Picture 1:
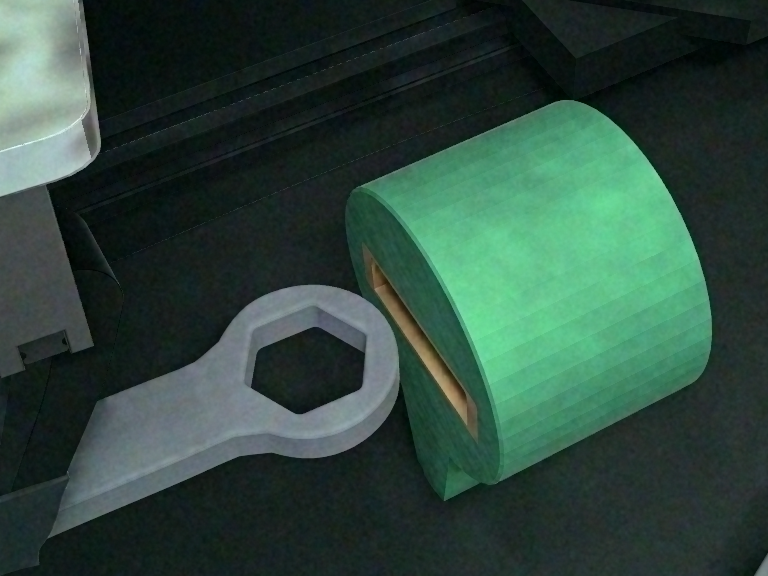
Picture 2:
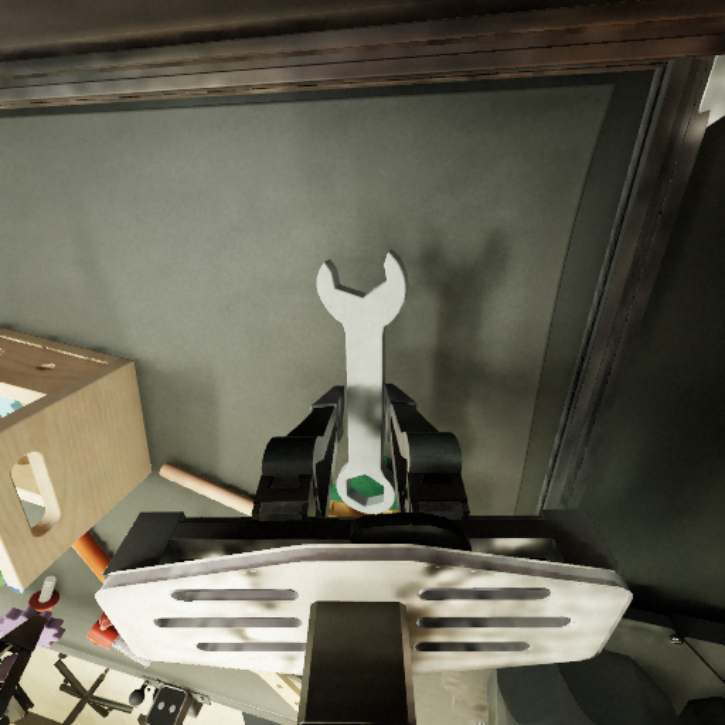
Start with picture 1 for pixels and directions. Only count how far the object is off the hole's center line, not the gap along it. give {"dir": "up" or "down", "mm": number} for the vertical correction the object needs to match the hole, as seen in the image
{"dir": "down", "mm": 3.7}
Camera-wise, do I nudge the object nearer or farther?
nearer
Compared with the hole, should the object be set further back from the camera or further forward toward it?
Further forward
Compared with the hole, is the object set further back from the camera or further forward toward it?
Further back
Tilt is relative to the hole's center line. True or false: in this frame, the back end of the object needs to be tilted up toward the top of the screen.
False
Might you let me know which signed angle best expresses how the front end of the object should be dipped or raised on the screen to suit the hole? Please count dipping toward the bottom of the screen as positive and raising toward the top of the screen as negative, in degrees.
-2°
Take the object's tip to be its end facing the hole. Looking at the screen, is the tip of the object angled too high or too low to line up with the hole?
Too low
